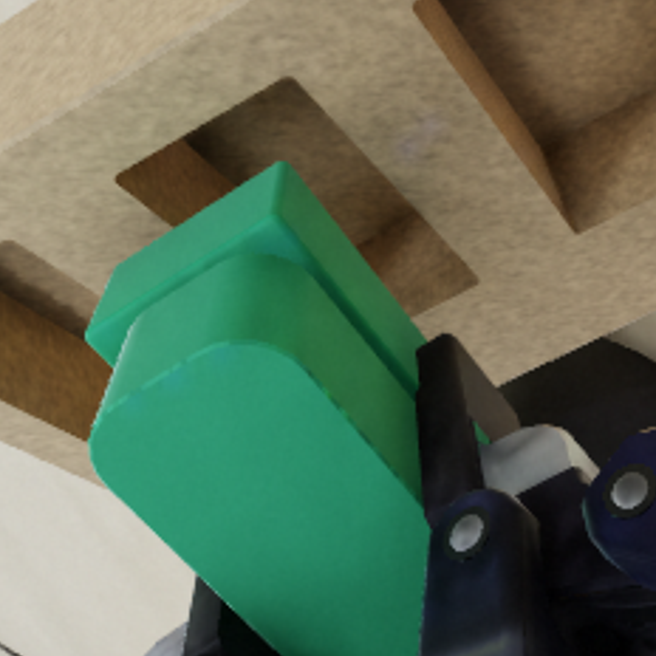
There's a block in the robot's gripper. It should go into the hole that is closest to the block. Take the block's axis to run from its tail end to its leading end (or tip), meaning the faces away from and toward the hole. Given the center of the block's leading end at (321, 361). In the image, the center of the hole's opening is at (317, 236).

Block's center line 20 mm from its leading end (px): (317, 445)
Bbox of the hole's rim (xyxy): [109, 73, 483, 355]
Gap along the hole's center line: 2.1 cm
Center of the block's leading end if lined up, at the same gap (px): (334, 338)
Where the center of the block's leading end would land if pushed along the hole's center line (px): (306, 260)
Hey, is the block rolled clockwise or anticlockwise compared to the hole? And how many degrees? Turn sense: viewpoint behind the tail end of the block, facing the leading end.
1° anticlockwise
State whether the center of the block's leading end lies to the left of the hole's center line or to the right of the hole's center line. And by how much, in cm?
0.3 cm left
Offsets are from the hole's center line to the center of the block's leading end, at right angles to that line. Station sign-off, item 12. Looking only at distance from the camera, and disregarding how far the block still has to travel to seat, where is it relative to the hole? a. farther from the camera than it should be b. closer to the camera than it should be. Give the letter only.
a
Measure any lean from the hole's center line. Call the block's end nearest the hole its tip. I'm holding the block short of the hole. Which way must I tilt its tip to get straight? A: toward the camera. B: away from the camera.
A
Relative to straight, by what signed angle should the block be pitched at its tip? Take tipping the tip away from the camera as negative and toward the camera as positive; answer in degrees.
+22°
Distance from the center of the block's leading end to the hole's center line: 0.6 cm
